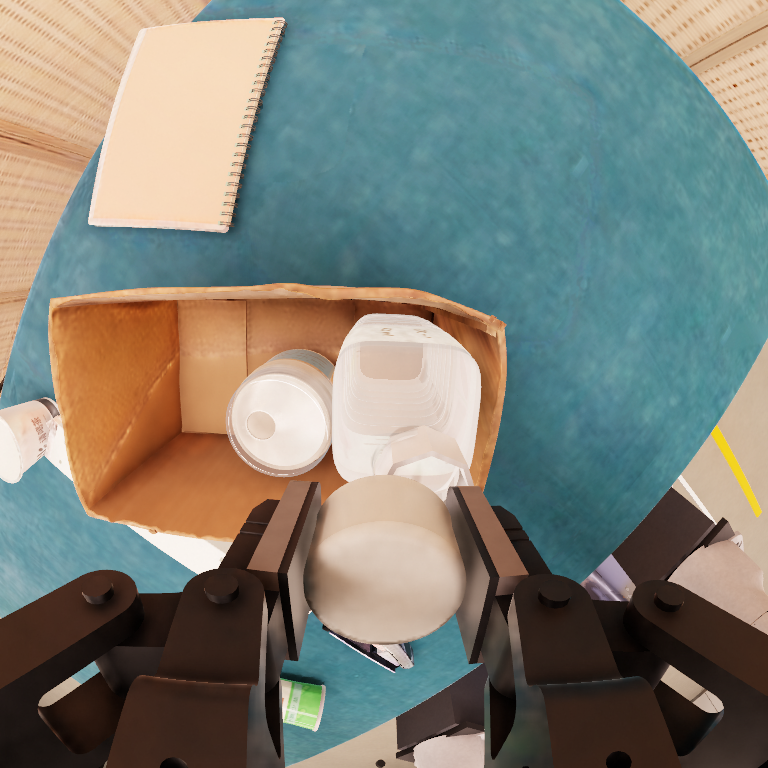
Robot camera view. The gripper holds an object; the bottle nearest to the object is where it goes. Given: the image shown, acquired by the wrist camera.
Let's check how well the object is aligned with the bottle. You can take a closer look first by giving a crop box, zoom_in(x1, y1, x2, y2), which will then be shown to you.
zoom_in(230, 410, 520, 700)
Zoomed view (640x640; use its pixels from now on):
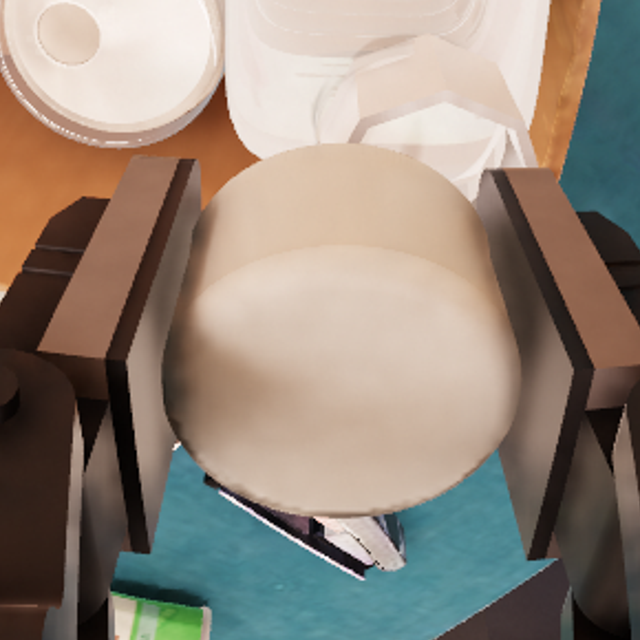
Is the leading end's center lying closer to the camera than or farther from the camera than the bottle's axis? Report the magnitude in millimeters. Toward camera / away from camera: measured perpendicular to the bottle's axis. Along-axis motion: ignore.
Farther, 2 mm
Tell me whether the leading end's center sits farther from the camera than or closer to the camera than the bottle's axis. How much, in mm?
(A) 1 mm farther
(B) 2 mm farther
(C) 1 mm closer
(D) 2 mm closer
B
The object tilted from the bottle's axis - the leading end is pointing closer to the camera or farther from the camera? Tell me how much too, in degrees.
Farther, 3.1°
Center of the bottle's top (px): (435, 194)
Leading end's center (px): (339, 278)
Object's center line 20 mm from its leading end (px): (341, 402)
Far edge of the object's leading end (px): (356, 391)
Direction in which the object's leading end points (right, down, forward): [-0.01, -0.20, 0.98]
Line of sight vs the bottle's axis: 31.9°
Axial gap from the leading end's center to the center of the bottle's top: 12 mm
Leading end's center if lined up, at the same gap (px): (447, 251)
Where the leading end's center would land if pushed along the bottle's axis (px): (337, 219)
